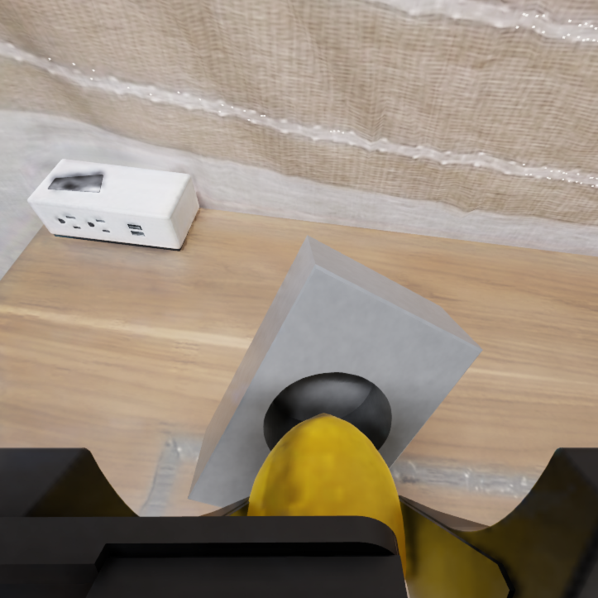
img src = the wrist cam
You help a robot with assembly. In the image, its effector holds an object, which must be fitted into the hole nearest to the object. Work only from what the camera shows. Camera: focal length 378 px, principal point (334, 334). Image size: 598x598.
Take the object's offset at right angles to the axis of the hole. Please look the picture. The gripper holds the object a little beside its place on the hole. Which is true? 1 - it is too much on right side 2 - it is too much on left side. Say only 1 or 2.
2
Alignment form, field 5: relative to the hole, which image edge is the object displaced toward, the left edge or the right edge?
Left edge
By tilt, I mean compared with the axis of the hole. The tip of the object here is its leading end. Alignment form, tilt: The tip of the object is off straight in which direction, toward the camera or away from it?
The tip is off straight by 22° toward the camera.
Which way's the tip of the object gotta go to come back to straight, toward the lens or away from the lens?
Away
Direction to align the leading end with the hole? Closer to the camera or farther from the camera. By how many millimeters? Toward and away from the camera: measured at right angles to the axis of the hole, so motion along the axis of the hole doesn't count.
Farther, 10.3 mm
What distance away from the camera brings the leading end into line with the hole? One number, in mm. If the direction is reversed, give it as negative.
10.3
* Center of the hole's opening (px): (329, 426)
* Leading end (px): (323, 413)
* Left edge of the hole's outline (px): (264, 438)
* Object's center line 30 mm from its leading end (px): (323, 481)
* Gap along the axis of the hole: 2.7 mm
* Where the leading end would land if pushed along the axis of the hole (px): (323, 410)
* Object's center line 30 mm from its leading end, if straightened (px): (331, 463)
